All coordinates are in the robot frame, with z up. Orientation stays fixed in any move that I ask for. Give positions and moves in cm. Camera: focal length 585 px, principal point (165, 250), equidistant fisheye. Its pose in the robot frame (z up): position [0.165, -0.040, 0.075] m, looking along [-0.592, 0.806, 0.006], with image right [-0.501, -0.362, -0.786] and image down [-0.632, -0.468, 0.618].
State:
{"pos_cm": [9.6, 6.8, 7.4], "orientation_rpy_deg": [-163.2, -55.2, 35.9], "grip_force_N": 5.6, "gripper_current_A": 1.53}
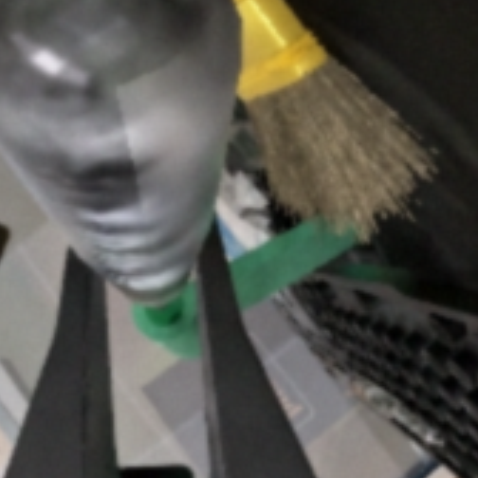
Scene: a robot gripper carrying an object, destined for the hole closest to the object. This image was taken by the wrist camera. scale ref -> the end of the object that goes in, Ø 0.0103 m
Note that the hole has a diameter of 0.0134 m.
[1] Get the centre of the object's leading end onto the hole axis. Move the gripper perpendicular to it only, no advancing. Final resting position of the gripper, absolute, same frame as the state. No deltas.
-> [9.6, 6.8, 7.4]

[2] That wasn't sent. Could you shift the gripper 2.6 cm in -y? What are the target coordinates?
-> [9.6, 4.2, 7.4]
